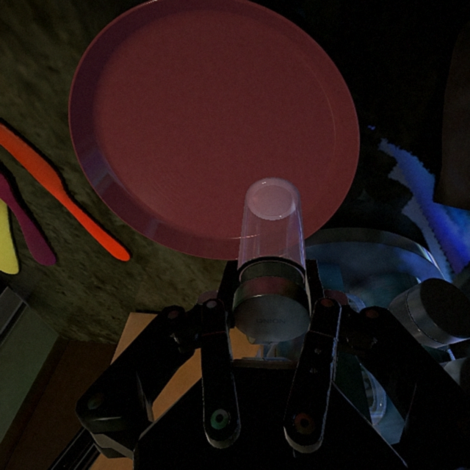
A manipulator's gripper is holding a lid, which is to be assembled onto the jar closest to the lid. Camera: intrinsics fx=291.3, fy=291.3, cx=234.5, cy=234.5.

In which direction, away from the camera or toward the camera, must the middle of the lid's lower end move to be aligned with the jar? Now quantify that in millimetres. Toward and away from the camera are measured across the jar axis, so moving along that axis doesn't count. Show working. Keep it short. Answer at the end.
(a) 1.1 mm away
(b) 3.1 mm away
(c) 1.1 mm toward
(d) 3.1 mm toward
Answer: Leading end at (270,301), jar at (271,294)
Gap along the axis ≈ 3.2 mm
Pushed straight on, it lands at (270,297)
Its miss has a component of 2.9 px away from the camera
Scale that way ≈ 0.94 px/mm
Offset = 2.9 / 0.94 = 3.1 mm
Answer: d
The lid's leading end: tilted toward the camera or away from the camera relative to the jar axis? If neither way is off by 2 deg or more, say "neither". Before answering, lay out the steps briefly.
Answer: Leading end at (270,301)
10 mm back along its center line: (270,316)
If it were straight, that would be at (270,317)
The difference has a component of 1.1 px toward the camera
At about 0.89 px/mm, that's 1.1 / 0.89 = 1.2 mm
Its back end leans asin(1.2 / 10) = 7° that way, so its leading end points away from the camera
Answer: away
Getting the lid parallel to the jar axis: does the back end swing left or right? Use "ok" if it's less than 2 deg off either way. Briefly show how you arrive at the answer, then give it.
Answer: Leading end at (270,301)
10 mm back along its center line: (270,316)
If it were straight, that would be at (270,317)
The difference has a component of 0.1 px left
At about 1.81 px/mm, that's 0.1 / 1.81 = 0.1 mm
Its back end leans asin(0.1 / 10) = 1° that way, so its leading end points right
Answer: ok
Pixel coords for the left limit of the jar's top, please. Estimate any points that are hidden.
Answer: (239,293)
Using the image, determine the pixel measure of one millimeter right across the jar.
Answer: 1.7
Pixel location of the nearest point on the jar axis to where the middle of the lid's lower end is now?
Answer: (271,299)
